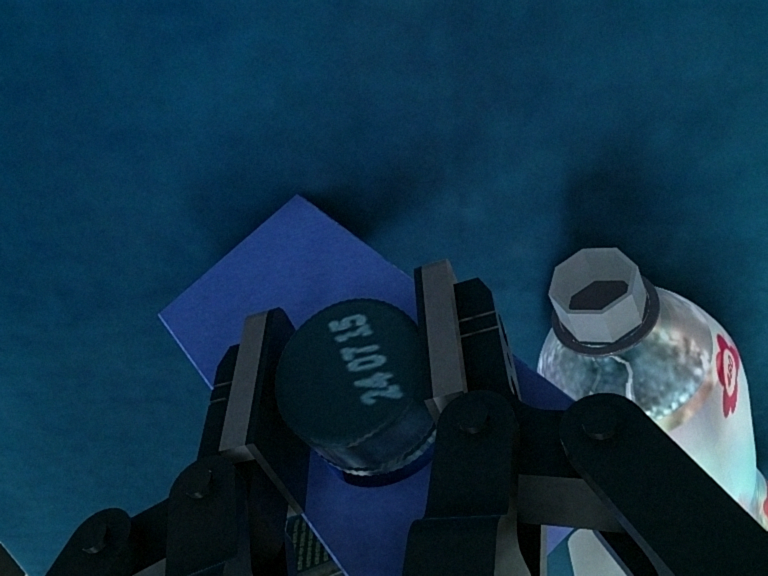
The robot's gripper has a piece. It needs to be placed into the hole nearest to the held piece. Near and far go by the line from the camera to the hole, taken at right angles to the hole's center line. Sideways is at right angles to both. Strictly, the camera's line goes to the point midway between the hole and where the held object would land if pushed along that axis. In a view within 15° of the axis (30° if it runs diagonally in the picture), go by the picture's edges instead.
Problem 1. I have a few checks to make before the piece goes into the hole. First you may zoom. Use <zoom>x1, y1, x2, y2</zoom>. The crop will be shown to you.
<zoom>260, 256, 580, 576</zoom>
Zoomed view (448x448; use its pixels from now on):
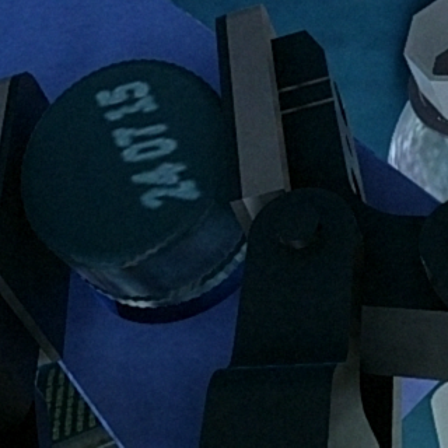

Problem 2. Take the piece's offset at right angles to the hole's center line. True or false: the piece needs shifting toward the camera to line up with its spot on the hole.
False

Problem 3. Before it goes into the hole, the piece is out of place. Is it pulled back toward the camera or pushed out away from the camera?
Pulled back

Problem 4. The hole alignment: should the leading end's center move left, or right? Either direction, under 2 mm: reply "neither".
neither

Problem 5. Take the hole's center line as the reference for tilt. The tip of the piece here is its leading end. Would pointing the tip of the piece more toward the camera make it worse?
No

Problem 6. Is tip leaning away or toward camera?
away
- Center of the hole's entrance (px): (179, 223)
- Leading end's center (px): (163, 201)
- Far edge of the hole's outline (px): (129, 163)
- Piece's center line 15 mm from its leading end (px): (129, 162)
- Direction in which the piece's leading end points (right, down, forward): [0.30, 0.47, 0.83]
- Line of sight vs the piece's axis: 28°
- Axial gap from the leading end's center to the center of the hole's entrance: 13.1 mm
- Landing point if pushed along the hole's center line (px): (200, 246)
